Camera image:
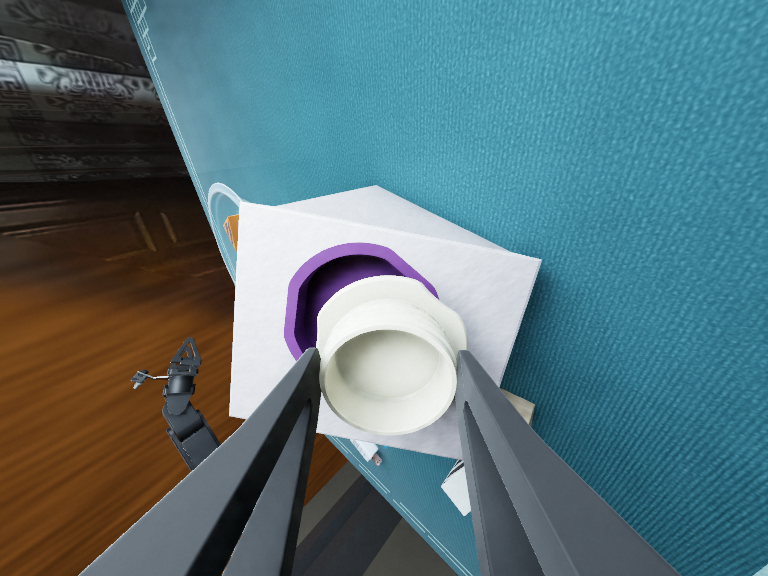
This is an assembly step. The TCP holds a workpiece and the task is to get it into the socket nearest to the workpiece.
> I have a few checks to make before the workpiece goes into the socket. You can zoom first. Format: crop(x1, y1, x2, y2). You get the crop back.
crop(230, 160, 540, 470)
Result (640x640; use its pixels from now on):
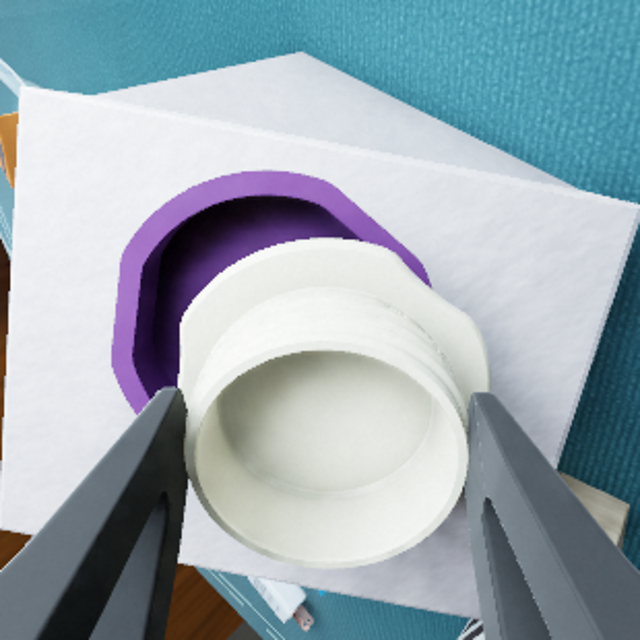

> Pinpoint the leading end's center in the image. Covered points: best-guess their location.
(327, 387)

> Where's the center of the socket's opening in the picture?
(270, 339)

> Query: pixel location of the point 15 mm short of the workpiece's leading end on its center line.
(326, 435)

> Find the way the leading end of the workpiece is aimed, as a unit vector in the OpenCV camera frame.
[0.03, -0.35, 0.94]

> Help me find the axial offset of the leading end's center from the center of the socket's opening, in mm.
16.0

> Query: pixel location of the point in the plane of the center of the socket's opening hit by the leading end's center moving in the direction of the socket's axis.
(329, 355)

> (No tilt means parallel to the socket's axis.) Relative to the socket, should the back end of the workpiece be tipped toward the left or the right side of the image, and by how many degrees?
Toward the left side, 2 degrees

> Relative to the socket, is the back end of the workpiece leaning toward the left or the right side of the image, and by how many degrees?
Toward the right side, 2 degrees

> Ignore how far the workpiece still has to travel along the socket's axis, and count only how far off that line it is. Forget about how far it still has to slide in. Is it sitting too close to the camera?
No

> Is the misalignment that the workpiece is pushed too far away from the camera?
Yes

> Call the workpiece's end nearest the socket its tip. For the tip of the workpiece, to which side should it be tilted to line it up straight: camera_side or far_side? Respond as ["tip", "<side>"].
["tip", "far_side"]

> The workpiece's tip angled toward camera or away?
toward

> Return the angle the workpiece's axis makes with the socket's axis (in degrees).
7
